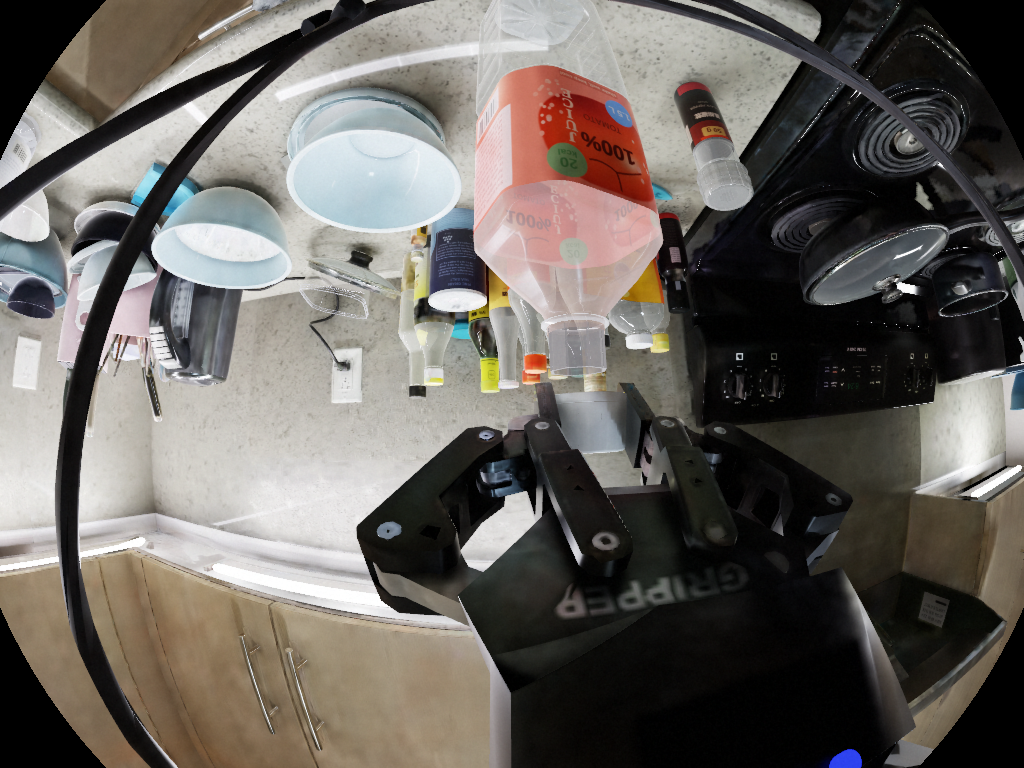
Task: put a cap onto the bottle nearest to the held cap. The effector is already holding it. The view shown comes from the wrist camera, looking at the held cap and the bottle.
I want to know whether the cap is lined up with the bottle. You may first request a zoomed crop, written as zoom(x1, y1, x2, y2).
zoom(500, 340, 670, 510)
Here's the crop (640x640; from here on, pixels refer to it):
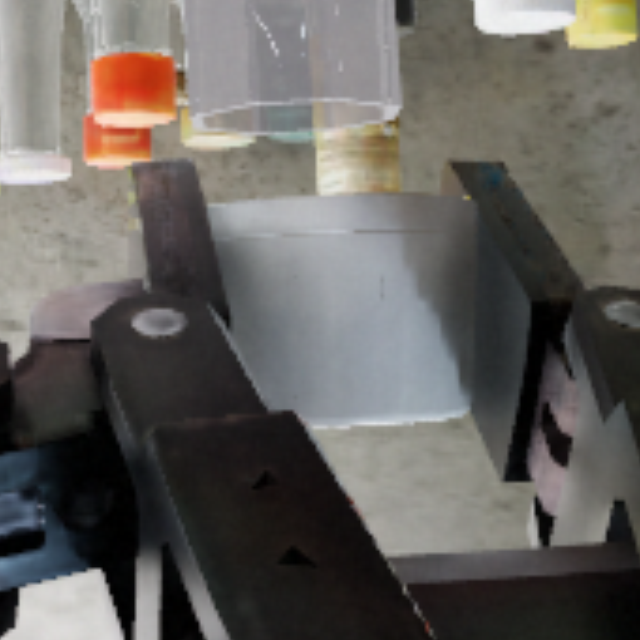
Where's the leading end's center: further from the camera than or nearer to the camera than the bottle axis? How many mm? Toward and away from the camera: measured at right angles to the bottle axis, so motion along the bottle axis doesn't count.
Can't tell exactly from this view: somewhere between 24.0 mm nearer and 11.0 mm nearer. I'd look again from closer, or from another side.
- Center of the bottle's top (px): (294, 118)
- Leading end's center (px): (332, 208)
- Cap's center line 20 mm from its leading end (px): (338, 388)
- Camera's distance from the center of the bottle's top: 17.7 cm
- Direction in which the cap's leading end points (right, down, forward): [-0.02, -0.99, 0.13]
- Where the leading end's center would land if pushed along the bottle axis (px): (325, 98)
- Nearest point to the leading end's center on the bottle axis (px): (299, 220)
